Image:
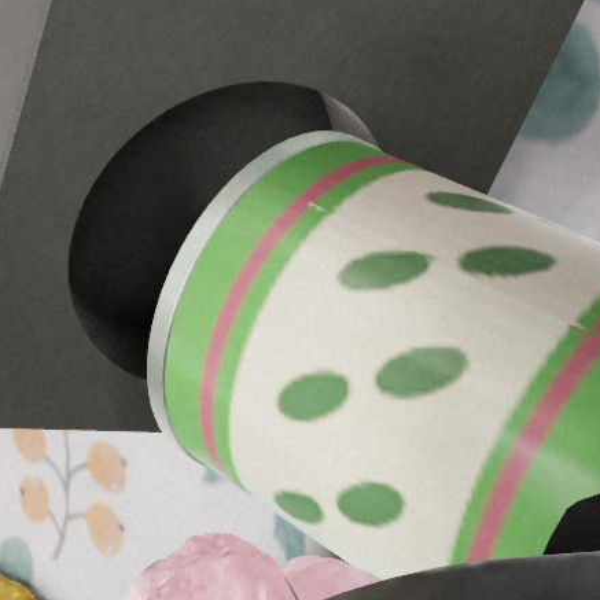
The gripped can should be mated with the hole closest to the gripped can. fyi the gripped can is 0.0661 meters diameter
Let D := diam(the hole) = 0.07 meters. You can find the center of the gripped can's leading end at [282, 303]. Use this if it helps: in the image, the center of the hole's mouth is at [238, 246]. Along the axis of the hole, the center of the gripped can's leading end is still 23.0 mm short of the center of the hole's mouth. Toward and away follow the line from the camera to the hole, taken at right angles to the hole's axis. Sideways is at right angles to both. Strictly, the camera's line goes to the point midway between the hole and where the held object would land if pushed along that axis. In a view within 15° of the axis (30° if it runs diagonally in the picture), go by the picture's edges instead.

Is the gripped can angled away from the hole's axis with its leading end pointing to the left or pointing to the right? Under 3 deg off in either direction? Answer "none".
Left

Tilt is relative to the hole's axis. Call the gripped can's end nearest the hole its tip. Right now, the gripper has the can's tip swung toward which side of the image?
Left

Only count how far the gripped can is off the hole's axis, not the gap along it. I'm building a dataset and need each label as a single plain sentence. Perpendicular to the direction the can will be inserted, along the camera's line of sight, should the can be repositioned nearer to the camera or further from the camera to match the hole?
It should be repositioned further from the camera.

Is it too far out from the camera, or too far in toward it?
Too far in toward the camera, 2 mm.
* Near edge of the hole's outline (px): [143, 126]
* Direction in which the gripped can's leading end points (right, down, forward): [-0.74, -0.42, 0.52]
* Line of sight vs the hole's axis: 39 deg
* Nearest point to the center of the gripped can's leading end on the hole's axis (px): [287, 308]
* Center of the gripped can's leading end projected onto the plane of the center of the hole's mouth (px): [233, 242]
